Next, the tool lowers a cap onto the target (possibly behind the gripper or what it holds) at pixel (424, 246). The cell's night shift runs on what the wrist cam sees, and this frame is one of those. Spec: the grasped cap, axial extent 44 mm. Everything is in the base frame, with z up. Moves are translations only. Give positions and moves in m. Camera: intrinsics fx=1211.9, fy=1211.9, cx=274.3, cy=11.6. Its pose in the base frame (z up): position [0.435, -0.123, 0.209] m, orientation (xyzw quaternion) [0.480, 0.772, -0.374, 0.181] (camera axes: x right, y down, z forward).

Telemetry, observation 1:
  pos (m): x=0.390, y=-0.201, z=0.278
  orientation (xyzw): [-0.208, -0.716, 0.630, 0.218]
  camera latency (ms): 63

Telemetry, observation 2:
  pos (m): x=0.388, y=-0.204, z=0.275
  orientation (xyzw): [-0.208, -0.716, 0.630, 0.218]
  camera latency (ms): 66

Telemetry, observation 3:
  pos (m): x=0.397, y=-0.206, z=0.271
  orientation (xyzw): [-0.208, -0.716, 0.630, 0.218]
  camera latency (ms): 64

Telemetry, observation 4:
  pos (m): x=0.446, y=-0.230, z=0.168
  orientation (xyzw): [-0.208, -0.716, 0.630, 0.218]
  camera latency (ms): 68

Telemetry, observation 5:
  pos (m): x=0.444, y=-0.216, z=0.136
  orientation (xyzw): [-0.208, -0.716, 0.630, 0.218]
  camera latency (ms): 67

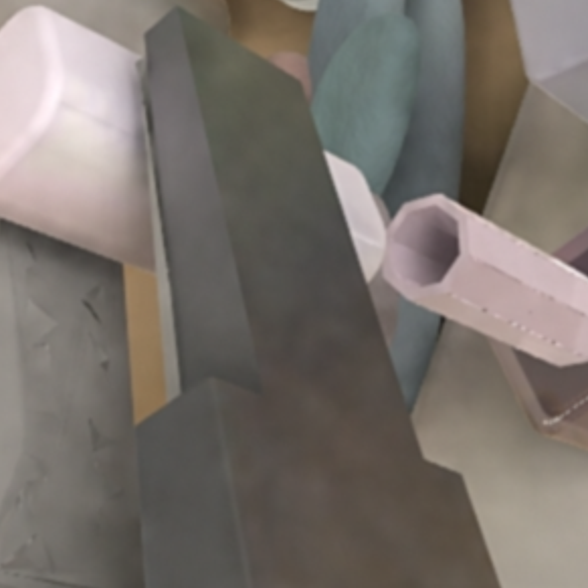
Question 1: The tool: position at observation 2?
x=0.388, y=-0.204, z=0.275
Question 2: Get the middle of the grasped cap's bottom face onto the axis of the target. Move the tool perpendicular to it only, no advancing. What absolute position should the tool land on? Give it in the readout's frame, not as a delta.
x=0.440, y=-0.225, z=0.136
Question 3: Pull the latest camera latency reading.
67 ms
